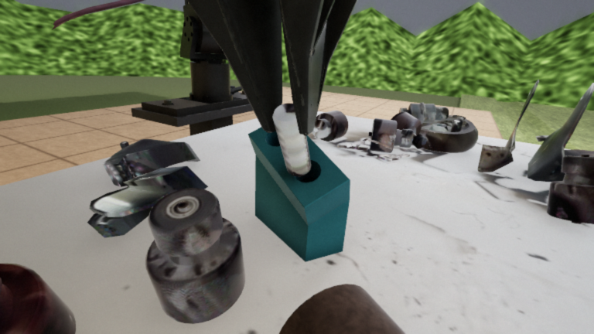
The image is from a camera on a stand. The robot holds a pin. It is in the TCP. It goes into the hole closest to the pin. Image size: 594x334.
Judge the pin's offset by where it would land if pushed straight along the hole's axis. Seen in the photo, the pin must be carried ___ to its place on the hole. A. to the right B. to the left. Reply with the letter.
A
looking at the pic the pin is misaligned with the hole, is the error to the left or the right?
to the left
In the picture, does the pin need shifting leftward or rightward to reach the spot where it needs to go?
It needs shifting rightward.
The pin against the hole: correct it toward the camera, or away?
toward the camera
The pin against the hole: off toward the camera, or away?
away
